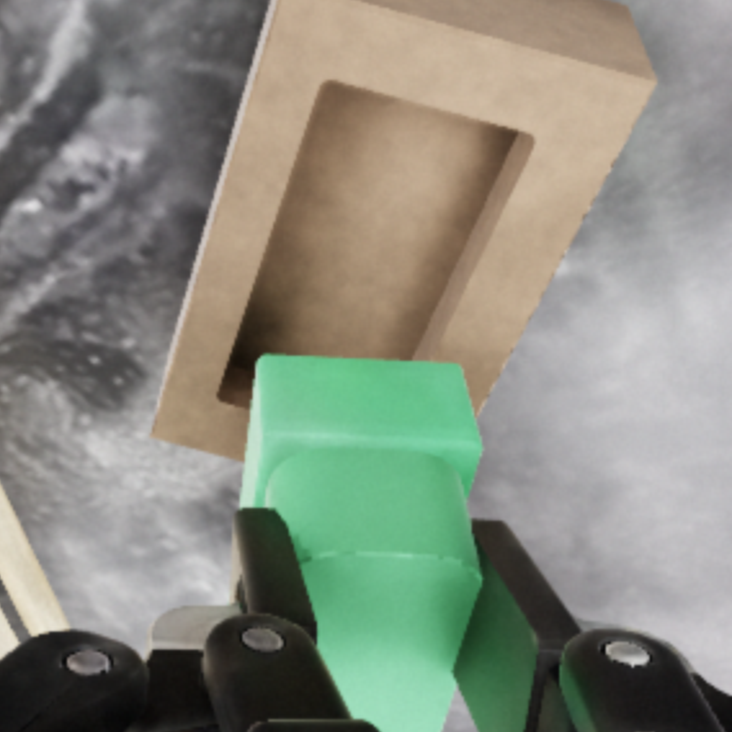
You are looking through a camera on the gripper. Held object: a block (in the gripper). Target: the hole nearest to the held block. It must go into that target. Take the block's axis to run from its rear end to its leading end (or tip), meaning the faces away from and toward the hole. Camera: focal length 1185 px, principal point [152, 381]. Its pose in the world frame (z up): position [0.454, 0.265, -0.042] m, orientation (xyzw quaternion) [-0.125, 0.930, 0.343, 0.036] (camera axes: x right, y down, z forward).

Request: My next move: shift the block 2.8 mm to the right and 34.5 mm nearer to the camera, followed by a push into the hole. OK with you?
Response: Not yet. Tilt the block's rear end 7° to the left, pivoting on its leading end. Turn it 10° clockwise, as seen from its rear end. Then make that move, and guide it straight in.

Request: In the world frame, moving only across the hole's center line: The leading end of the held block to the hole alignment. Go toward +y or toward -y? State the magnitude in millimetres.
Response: -y, 34.0 mm

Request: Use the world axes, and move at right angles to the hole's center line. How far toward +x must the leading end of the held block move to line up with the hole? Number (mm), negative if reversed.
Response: 6.9

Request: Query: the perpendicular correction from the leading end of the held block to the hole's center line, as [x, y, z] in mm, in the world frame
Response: [6.9, -34.0, 0.0]

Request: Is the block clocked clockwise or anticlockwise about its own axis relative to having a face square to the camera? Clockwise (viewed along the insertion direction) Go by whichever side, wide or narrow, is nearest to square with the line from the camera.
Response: clockwise

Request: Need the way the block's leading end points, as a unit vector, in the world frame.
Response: [0.12, 0.01, -0.99]

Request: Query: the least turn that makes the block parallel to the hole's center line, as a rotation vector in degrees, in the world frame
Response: [-1, 7, 0]

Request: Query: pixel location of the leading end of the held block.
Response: [332, 501]

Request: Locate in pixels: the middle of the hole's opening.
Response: [359, 282]

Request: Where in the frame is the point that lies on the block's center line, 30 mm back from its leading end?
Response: [350, 645]

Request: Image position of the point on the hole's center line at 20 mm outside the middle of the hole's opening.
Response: [356, 358]

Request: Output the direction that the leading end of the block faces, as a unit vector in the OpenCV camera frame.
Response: [0.03, -0.65, 0.76]

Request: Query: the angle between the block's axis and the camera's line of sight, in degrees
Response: 46°

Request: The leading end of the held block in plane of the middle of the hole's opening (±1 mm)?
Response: no

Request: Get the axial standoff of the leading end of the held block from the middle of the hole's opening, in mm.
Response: 15.5 mm

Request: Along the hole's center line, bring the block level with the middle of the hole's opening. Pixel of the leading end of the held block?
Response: [336, 440]
